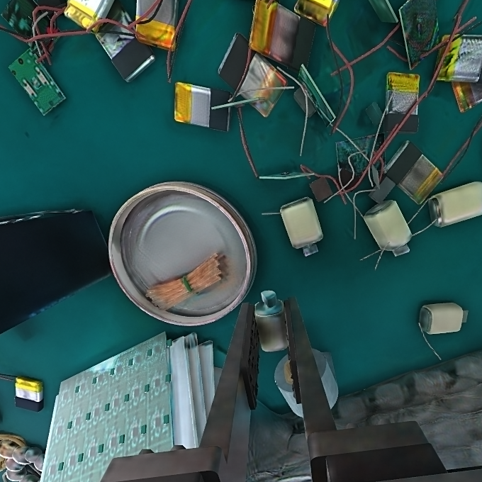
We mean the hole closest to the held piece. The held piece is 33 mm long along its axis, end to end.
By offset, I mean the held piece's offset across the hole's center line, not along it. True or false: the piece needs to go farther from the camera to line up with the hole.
False

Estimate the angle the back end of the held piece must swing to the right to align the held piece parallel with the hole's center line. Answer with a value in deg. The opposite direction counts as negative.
-14

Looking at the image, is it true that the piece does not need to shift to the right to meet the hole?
No
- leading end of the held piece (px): (275, 344)
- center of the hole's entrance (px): (299, 368)
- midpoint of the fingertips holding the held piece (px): (271, 319)
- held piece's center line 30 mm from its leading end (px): (267, 299)
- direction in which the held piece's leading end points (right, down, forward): [0.11, 0.85, 0.52]
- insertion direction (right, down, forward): [0.36, 0.77, 0.52]

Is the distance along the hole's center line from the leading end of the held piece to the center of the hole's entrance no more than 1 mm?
no
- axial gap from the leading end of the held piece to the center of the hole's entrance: 21.6 mm
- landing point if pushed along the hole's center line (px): (288, 368)
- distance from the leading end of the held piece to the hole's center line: 7.2 mm
